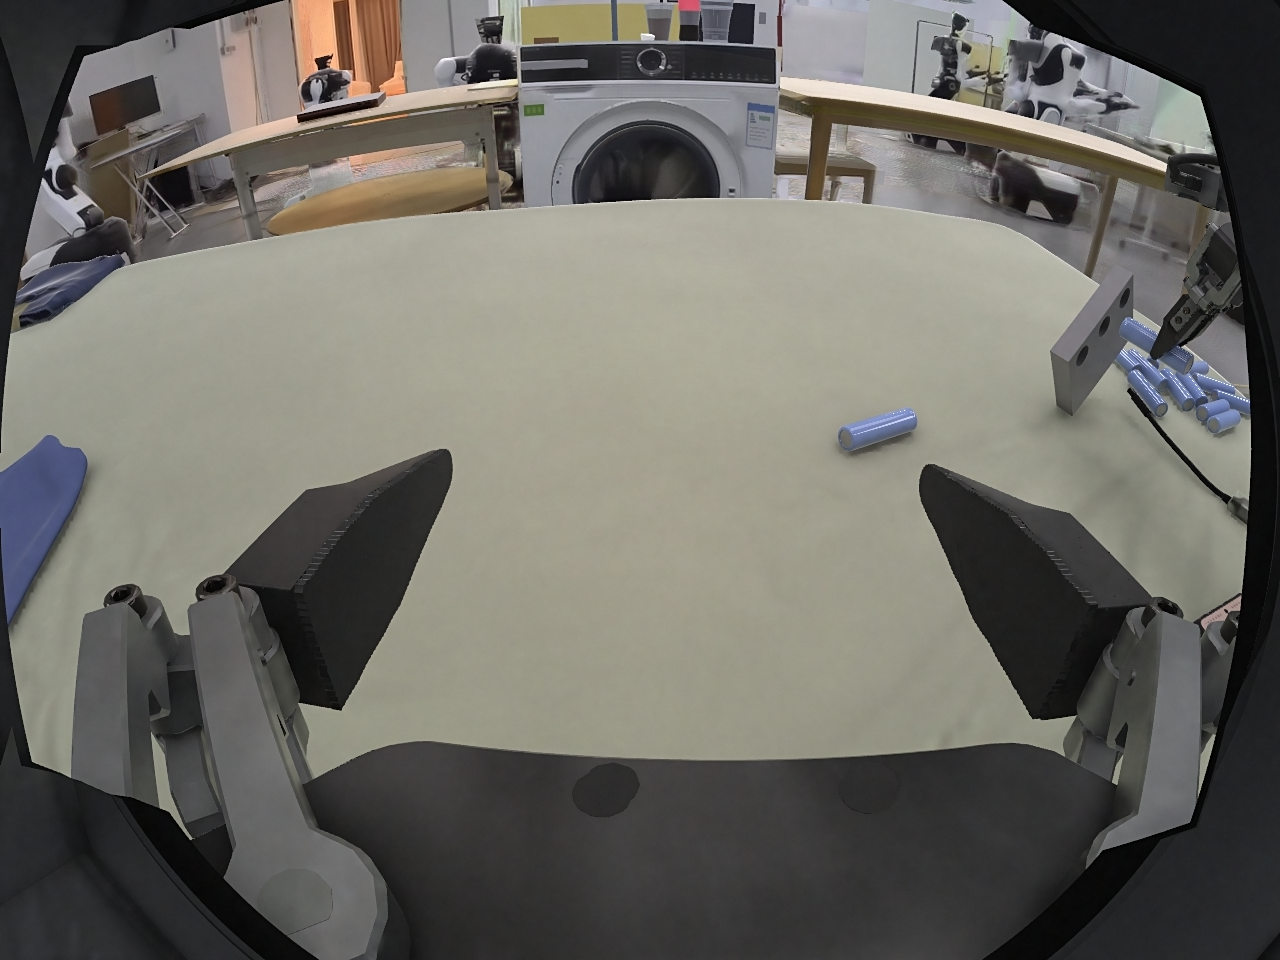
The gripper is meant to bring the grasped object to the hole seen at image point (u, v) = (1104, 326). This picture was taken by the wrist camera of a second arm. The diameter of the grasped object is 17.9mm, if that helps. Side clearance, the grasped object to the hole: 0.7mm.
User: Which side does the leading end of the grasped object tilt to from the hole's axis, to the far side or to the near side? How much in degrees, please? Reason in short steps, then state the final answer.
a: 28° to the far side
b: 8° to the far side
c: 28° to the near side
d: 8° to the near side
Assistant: If it were straight, the grasped object would be seen about 73° from end-on
It's seen about 65° from end-on
Its rear end leans 73 - 65 = 8° to the near side, so its leading end points to the far side
So: b
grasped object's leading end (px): (1124, 326)
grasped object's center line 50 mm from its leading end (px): (1173, 356)
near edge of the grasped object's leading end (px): (1120, 324)
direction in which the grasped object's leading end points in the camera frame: [-0.34, -0.56, 0.75]
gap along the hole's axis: 21.1 mm
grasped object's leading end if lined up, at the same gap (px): (1124, 338)
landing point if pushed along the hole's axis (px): (1103, 314)
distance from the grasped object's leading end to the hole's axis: 16.6 mm
